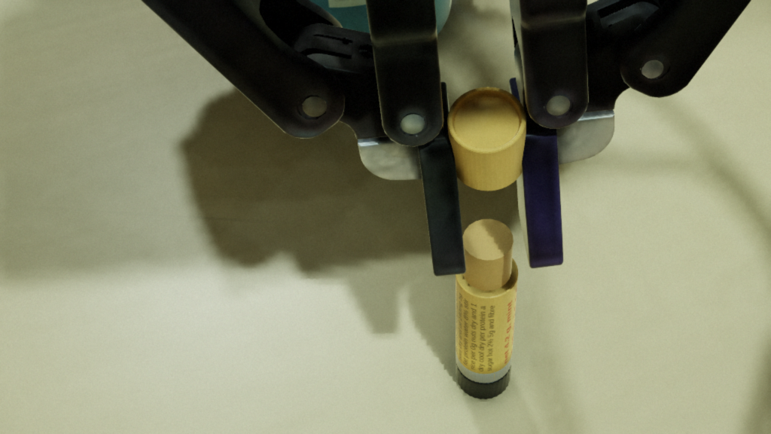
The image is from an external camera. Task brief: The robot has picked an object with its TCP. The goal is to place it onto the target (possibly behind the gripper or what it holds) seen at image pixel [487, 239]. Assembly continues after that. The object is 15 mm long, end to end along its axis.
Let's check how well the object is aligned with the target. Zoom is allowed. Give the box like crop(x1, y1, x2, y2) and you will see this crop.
crop(390, 80, 630, 320)
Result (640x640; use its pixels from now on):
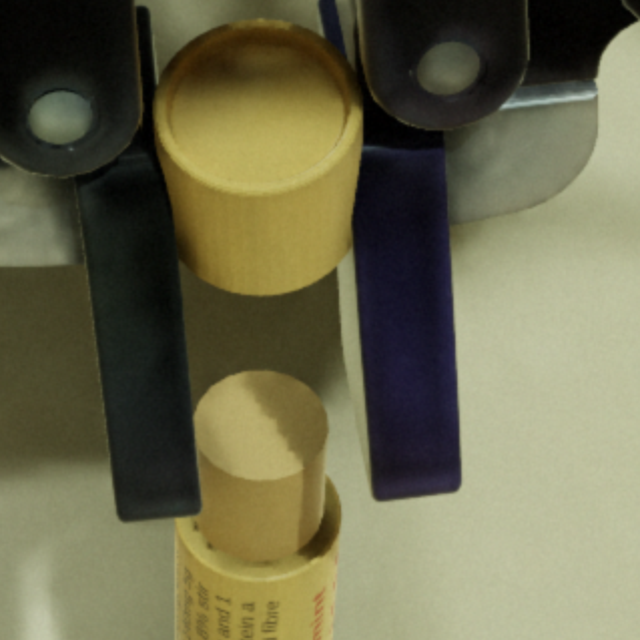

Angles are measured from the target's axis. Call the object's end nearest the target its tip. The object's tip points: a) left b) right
b

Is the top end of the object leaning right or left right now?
Left

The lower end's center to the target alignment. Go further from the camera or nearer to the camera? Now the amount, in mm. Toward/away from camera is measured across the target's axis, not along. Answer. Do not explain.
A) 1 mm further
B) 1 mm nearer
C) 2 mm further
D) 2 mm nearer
C

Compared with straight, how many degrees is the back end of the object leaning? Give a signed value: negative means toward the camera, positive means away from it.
-8°

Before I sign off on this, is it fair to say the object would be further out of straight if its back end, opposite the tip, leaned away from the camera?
No

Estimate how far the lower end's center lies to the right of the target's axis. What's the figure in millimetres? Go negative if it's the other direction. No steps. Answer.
-1
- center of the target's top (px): (260, 424)
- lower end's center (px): (262, 211)
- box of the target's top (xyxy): [193, 370, 328, 480]
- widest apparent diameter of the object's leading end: 199 px
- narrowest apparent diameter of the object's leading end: 169 px
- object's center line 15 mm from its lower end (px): (257, 105)
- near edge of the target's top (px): (258, 480)
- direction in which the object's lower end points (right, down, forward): [0.10, 0.47, 0.87]
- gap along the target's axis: 32 mm
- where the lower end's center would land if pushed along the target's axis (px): (254, 447)
